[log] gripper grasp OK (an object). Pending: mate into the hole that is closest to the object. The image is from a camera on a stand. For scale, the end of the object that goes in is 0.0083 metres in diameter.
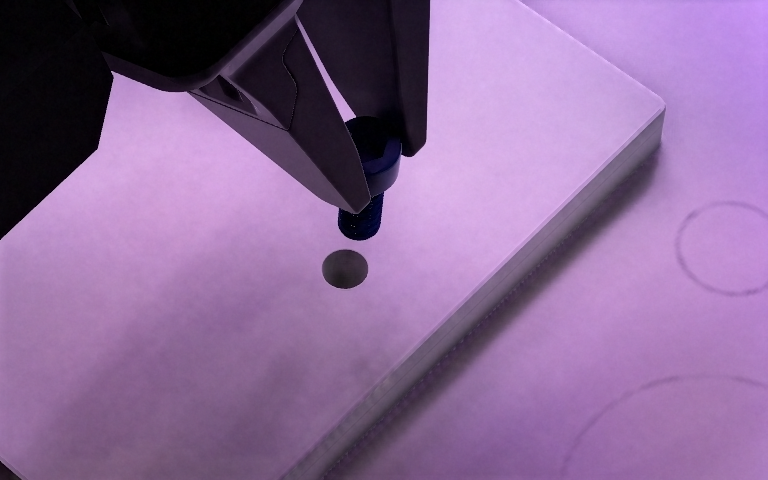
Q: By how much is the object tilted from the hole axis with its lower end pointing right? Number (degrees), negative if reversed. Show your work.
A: Lower end at (359, 223)
20 mm back along its center line: (366, 168)
If it were straight, that would be at (357, 162)
The difference has a component of 8.1 px right
At about 5.44 px/mm, that's 8.1 / 5.44 = 1.5 mm
Its top leans asin(1.5 / 20) = 4° that way, so its lower end points left
Answer: -4
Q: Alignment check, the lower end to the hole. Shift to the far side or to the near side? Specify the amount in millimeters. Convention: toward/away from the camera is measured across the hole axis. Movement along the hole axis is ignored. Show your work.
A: Lower end at (359, 223), hole at (344, 268)
Gap along the axis ≈ 18.3 mm
Pushed straight in, it lands at (359, 274)
Its miss has a component of 6.4 px to the near side
Scale that way ≈ 4.28 px/mm
Offset = 6.4 / 4.28 = 1.5 mm
Answer: far side, 1.5 mm
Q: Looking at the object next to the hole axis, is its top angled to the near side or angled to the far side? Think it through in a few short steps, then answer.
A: If it were straight, the object would be seen about 34° from end-on
It's seen about 30° from end-on
Its top leans 34 - 30 = 4° to the near side, so its lower end points to the far side
Answer: near side
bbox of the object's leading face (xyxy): [337, 204, 380, 241]
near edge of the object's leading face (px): (359, 242)
